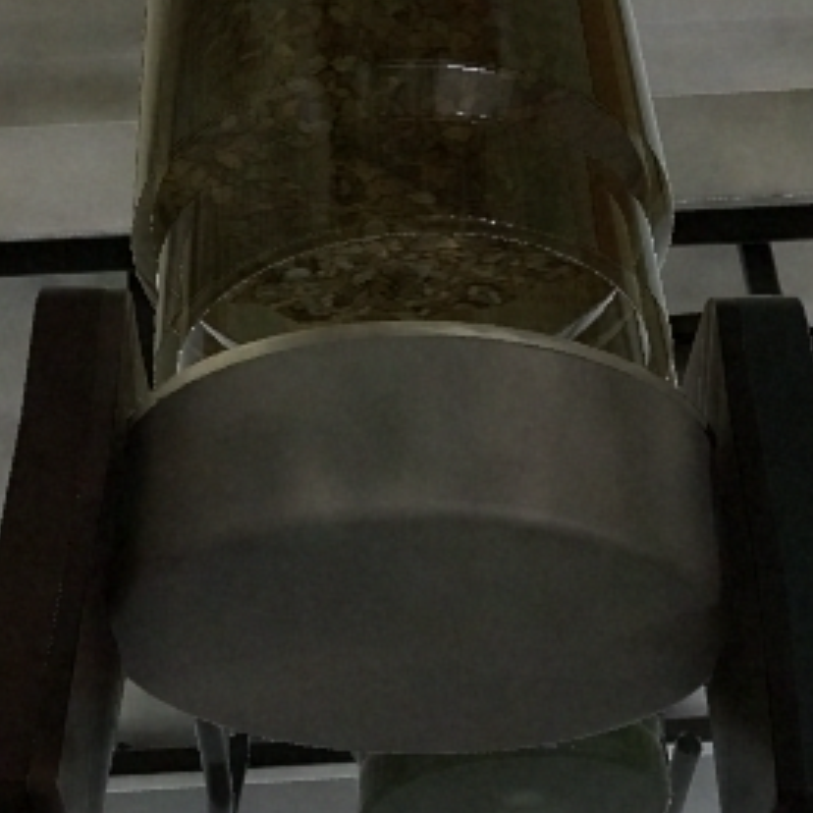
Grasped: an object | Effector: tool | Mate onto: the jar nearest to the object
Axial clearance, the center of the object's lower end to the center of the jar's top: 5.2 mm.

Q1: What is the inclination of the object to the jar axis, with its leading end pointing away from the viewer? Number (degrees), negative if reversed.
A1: -4.5
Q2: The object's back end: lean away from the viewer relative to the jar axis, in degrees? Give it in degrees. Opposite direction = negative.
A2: 4.5
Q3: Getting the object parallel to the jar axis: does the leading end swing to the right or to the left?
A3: left
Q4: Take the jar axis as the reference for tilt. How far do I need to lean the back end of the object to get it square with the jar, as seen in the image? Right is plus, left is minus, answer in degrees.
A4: 4.0°
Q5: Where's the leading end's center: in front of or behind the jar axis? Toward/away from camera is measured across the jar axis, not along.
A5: behind
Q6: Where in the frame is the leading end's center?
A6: [416, 472]
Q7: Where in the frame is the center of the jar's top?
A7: [413, 381]
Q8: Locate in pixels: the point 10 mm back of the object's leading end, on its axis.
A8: [416, 603]
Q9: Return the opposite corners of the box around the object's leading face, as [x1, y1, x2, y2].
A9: [113, 316, 721, 593]
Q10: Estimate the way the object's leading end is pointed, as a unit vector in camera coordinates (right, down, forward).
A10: [0.01, -0.75, 0.66]
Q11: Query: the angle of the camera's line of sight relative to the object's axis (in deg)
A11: 64.1
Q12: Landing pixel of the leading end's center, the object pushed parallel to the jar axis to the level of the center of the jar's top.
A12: [412, 412]
